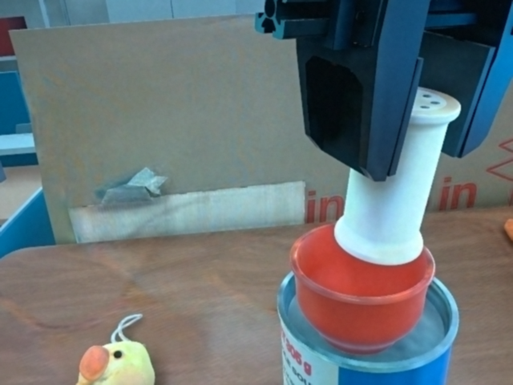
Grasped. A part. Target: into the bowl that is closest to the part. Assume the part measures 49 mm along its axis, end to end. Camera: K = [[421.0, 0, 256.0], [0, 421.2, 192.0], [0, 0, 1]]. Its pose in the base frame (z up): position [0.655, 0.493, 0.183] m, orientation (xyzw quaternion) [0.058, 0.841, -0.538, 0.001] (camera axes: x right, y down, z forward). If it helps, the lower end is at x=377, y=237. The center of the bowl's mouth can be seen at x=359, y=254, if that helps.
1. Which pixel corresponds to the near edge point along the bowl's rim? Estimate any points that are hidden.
x=356, y=295

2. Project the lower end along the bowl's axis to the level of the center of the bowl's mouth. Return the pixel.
x=376, y=245

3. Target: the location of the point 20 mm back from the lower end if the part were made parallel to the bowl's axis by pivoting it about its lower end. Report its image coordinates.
x=380, y=184

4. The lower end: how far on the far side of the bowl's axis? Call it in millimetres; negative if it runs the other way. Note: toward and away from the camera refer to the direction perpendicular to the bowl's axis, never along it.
6.8

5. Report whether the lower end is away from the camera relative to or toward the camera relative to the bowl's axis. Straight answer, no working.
Away

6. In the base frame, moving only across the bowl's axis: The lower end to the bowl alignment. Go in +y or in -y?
+y

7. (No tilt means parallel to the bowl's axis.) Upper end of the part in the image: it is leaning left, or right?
right

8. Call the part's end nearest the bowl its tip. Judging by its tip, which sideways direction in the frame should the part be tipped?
Right

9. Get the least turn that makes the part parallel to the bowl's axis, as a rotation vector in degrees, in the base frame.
[6, 5, 0]

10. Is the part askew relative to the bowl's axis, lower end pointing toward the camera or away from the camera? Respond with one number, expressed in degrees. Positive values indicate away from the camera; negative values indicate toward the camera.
4

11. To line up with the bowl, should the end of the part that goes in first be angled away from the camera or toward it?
toward

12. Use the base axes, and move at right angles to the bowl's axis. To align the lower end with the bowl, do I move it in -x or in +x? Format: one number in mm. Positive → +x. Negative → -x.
7.5

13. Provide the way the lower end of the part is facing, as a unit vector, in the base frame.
[0.08, -0.10, -0.99]
